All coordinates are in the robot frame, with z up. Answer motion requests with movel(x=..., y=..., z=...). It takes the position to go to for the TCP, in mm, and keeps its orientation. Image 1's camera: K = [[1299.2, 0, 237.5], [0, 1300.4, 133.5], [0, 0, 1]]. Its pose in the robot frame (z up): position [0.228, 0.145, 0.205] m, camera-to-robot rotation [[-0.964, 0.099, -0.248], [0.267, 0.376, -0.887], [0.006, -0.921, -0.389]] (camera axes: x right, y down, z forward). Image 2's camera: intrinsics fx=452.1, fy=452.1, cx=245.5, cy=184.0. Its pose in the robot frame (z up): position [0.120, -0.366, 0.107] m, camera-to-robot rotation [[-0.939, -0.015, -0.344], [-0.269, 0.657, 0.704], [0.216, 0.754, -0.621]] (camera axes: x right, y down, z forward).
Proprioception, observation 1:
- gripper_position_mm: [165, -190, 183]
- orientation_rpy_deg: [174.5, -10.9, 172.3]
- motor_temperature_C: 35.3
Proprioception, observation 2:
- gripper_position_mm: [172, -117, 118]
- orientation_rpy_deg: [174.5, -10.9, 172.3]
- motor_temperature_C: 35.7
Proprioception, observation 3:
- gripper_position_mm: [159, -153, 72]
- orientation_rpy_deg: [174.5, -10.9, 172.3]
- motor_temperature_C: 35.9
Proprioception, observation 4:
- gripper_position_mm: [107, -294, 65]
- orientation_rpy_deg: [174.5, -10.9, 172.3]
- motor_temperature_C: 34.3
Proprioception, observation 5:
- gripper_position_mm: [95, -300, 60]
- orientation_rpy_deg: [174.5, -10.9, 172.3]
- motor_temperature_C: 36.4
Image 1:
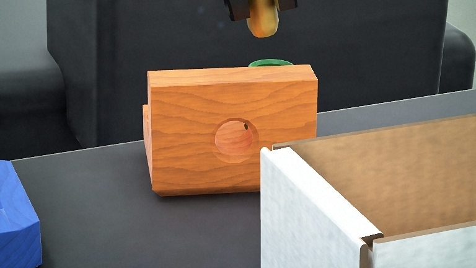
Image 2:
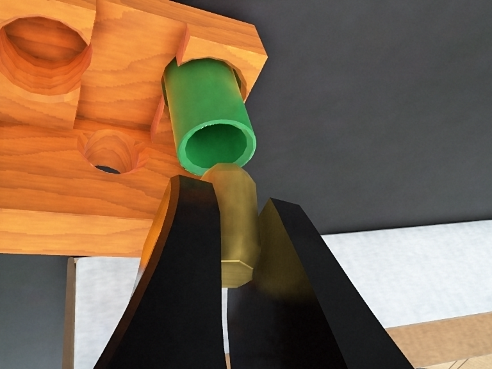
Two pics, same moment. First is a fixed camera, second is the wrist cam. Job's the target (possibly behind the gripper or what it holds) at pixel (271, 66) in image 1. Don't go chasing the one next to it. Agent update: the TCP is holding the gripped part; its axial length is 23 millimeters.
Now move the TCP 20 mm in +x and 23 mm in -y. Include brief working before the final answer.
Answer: Now at [95, -300, 60]
Move by [20, -23, 0]
x: 95 + 20 = 115
y: -300 - 23 = -323
z: 60 + 0 = 60
Final answer: movel(x=115, y=-323, z=60)

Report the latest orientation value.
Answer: [174.5, -10.9, 172.3]
